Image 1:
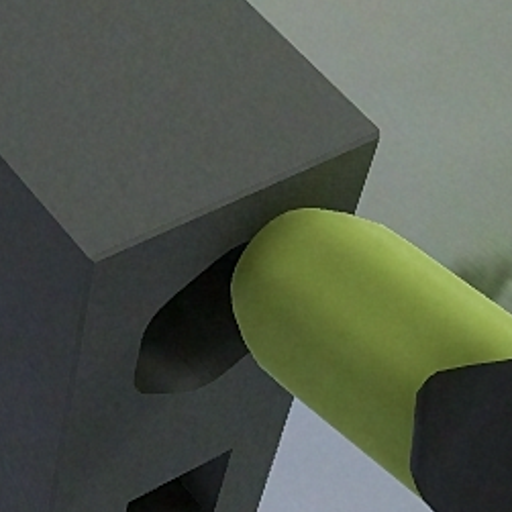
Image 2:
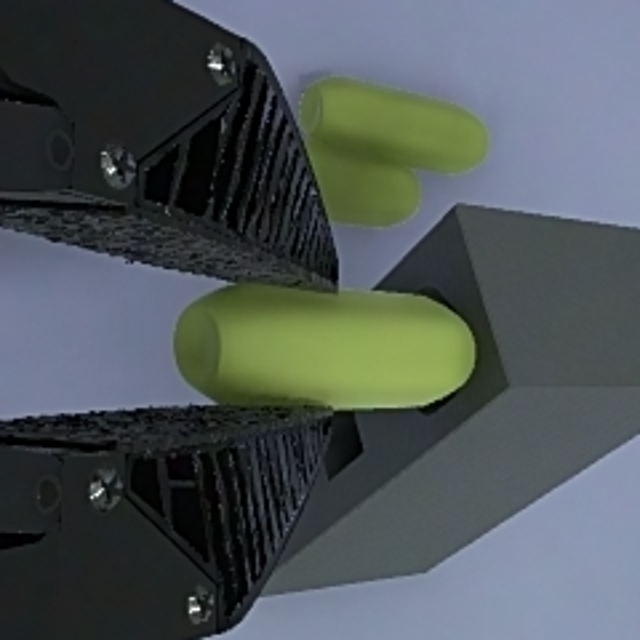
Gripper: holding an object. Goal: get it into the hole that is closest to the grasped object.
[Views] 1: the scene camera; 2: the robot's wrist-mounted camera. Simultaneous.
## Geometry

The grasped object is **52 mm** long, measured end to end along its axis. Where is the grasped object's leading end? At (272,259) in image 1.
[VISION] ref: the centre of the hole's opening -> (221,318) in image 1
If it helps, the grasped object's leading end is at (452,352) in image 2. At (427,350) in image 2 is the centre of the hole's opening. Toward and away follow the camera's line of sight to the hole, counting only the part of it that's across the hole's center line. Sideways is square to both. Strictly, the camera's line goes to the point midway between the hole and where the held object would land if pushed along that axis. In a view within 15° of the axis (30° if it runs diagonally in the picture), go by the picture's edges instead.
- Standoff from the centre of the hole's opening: 1.0 mm
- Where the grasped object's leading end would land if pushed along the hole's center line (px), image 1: (267,253)
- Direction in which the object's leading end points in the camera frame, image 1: [-0.63, -0.56, 0.53]
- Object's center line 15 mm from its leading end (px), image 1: (367,331)
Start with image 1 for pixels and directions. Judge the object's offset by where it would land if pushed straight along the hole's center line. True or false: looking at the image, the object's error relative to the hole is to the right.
True
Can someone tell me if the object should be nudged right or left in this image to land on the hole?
It should be nudged left.
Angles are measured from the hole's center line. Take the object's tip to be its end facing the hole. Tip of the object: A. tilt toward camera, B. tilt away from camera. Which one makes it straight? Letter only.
A
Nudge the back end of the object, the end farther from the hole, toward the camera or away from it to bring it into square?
Away from it
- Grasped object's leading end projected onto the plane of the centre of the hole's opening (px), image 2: (456,352)
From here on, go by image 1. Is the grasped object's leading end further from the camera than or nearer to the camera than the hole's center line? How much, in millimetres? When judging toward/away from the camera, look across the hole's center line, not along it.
Nearer, 4.5 mm
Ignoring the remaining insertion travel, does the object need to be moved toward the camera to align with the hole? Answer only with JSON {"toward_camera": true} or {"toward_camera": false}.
{"toward_camera": false}
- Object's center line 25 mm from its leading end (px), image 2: (344,349)
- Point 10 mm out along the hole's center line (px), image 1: (274,377)
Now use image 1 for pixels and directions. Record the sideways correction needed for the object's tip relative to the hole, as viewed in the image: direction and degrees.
Right, 8°
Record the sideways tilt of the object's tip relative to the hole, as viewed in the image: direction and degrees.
Left, 8°
